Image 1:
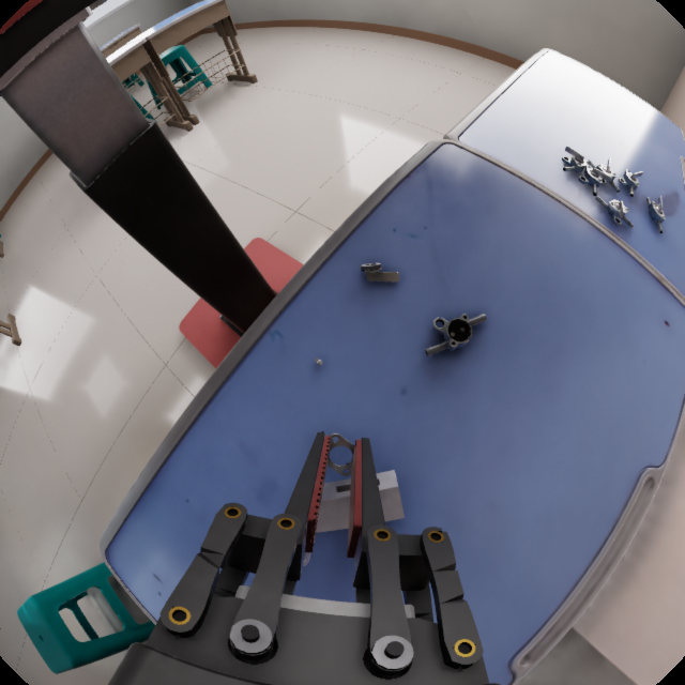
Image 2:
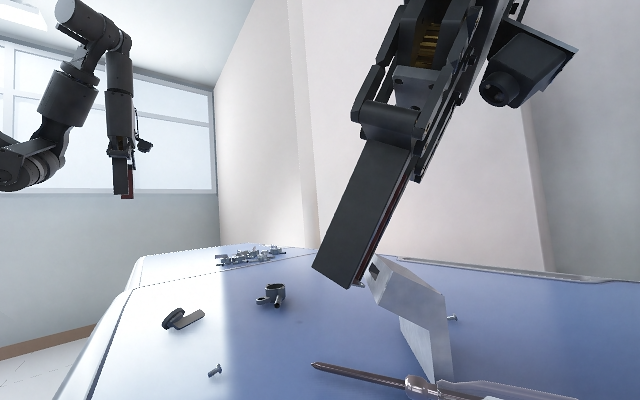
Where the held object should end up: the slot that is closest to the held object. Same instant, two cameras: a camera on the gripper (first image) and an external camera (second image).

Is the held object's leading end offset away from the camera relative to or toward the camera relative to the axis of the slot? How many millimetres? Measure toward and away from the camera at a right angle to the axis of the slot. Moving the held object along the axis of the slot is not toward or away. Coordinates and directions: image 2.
toward, 3.8 mm

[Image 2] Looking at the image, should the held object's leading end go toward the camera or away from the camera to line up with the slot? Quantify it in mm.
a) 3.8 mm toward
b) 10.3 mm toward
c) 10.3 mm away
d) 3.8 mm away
d

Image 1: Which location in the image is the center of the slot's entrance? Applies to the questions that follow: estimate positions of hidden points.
(357,485)

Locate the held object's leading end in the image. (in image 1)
(347,475)

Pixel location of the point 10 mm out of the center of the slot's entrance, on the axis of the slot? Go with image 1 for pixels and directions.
(353,472)

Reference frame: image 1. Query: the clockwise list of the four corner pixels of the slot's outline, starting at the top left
(335,486), (379,478), (380,484), (335,492)

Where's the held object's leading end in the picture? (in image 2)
(365,286)

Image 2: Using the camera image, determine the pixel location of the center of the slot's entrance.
(373,270)

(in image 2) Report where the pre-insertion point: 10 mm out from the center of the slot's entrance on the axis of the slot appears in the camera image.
(358,263)

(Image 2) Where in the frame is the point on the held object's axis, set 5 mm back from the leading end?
(357,282)

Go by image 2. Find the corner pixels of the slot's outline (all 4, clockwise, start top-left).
(372,261), (379,271), (375,281), (368,270)

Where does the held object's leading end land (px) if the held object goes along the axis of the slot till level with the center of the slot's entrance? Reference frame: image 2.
(368,288)

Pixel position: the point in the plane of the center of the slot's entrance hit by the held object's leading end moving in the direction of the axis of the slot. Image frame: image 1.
(348,478)
